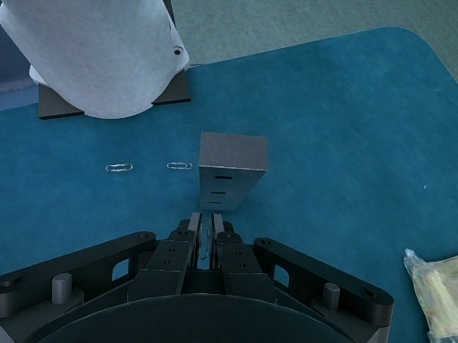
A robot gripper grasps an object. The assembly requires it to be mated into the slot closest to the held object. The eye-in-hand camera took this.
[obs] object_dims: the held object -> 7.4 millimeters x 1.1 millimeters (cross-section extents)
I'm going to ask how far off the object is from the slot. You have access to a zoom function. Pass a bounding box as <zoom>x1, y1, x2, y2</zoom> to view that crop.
<zoom>160, 170, 270, 280</zoom>
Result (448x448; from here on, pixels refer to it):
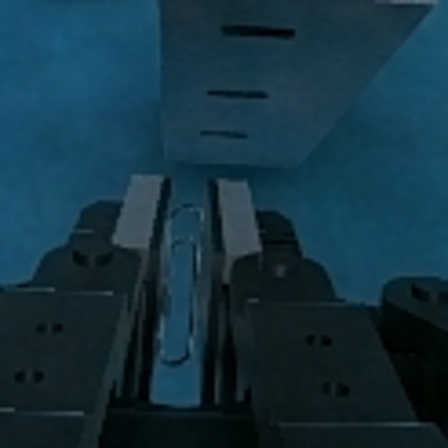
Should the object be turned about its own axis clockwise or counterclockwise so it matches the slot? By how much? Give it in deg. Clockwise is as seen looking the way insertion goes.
Can't tell exactly from this view: somewhere between 36° clockwise and 5° counterclockwise. A closer look or another angle would help.
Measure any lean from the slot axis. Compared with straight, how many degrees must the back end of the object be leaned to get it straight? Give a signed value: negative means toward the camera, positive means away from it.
+15°
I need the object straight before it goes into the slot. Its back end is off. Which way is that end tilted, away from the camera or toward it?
Toward the camera.
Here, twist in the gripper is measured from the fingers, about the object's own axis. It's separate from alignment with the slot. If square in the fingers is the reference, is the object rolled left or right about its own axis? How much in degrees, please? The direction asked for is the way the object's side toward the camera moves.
Hard to tell from this view: somewhere between 15° left and 26° right. I'd look again from closer, or from another side.
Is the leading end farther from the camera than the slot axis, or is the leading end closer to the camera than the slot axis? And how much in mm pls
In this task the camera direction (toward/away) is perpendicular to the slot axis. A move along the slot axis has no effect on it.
Unclear from this view: somewhere between 7.0 mm closer and 7.0 mm farther. I'd look again from closer, or from another side.
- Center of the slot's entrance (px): (237, 94)
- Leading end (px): (187, 204)
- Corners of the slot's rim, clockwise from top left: (206, 89), (269, 93), (267, 99), (205, 95)
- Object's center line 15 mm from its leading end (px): (181, 288)
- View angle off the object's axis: 69°
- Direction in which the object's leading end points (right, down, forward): [0.01, -0.84, 0.54]
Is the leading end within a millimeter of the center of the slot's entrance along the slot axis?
No
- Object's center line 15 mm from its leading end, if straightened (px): (181, 291)
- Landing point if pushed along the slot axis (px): (194, 92)
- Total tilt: 15°
